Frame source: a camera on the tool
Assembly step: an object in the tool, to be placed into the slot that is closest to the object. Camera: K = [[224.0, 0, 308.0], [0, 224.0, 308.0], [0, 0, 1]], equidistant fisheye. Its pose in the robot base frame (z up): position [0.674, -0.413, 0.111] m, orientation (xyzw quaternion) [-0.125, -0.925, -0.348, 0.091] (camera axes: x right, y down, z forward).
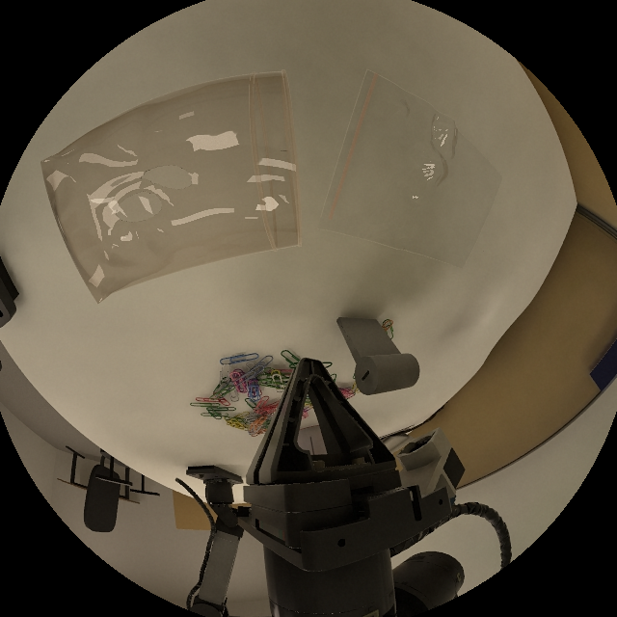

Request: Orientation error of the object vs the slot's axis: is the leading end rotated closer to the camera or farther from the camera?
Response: Farther
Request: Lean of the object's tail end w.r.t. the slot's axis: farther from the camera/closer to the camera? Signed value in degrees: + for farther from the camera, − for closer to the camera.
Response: -8.0
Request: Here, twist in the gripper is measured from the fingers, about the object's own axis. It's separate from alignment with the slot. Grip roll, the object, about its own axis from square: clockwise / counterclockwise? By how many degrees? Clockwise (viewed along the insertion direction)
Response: Unclear from this view: somewhere between 8.0° clockwise and 21.0° counterclockwise. A closer look or another angle would help.
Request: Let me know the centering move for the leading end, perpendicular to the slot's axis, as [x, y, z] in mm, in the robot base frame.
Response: [-6.8, -13.2, 21.0]
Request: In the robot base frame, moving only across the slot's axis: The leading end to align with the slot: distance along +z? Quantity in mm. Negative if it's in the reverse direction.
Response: 21.0
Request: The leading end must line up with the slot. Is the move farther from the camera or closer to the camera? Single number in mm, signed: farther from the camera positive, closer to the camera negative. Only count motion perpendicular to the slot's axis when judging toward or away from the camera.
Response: -24.3
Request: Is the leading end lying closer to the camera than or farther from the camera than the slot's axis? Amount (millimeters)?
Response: 24.3 mm farther
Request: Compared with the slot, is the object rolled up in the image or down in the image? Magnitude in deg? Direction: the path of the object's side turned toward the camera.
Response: Unclear from this view: somewhere between 10.0° up and 19.0° down. I'd look again from closer, or from another side.
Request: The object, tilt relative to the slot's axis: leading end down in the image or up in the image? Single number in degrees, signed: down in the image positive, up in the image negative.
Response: 0.3
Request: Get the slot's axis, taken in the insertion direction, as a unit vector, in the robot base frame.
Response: [-0.89, 0.46, 0.00]
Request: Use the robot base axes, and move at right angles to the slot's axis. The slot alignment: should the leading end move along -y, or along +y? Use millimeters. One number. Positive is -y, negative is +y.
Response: 13.2
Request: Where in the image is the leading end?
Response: x=331, y=365
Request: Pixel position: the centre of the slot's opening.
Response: x=365, y=375
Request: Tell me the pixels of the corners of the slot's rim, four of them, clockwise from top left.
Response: x=368, y=369, x=369, y=372, x=362, y=381, x=361, y=378
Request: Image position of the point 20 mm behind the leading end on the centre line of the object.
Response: x=305, y=365
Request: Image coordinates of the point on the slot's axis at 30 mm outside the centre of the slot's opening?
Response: x=320, y=379
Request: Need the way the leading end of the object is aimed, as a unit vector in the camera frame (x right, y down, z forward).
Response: [0.86, 0.11, 0.50]
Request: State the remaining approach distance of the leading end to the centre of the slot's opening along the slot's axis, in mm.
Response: 9.8 mm
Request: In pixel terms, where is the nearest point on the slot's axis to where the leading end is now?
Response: x=352, y=377
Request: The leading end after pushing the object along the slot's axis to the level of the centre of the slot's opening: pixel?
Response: x=343, y=364
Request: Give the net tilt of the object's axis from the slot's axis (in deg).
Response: 8.0
